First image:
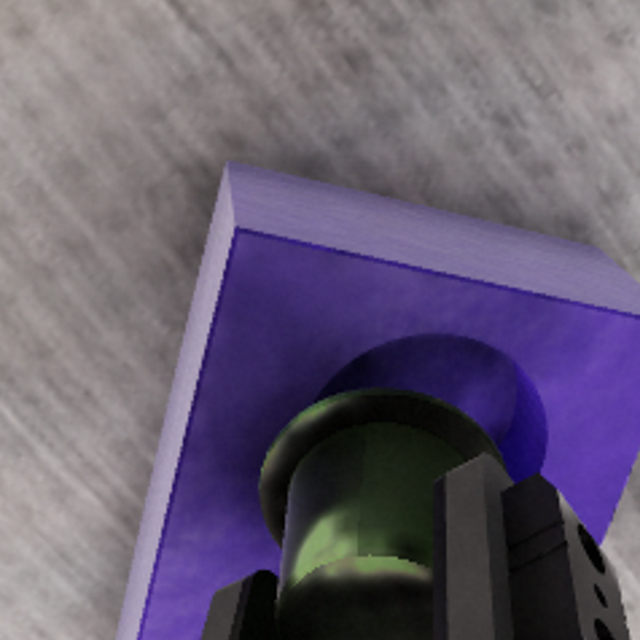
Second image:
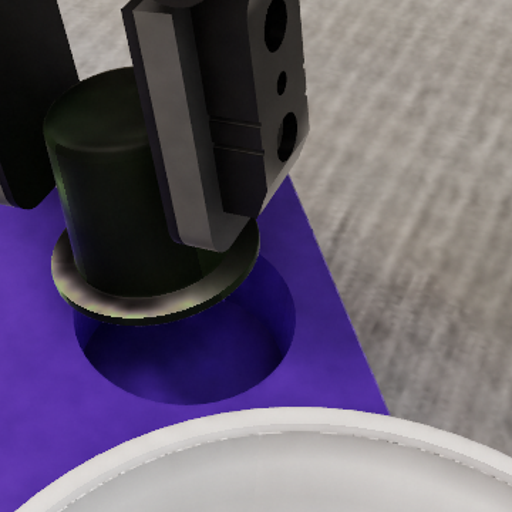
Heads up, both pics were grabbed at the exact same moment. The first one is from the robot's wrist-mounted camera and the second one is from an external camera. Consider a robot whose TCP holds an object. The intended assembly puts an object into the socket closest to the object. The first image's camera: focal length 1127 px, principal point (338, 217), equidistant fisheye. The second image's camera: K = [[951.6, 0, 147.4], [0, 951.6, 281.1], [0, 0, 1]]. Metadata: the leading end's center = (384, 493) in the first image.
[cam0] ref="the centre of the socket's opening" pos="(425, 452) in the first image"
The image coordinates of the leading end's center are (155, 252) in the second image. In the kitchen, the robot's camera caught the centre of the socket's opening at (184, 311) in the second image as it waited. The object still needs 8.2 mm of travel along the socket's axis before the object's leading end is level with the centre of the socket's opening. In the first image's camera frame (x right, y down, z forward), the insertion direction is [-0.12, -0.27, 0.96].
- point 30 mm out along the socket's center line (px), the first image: (472, 564)
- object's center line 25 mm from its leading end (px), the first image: (376, 612)
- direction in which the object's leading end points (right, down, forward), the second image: [0.18, 0.73, 0.66]
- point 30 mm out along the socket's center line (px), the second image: (188, 179)

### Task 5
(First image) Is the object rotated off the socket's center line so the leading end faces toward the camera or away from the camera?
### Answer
toward

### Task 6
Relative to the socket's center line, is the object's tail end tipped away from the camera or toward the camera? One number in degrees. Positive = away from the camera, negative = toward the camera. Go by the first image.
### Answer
2
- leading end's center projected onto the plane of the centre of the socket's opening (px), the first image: (375, 465)

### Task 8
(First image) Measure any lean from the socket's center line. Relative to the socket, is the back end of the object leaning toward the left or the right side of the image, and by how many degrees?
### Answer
Toward the left side, 13 degrees

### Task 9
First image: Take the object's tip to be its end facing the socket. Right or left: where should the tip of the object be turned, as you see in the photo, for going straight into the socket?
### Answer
left
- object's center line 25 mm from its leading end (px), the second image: (125, 124)
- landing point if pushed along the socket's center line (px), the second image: (155, 284)

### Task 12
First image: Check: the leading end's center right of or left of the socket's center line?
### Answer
left

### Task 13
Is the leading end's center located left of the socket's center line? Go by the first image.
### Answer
yes
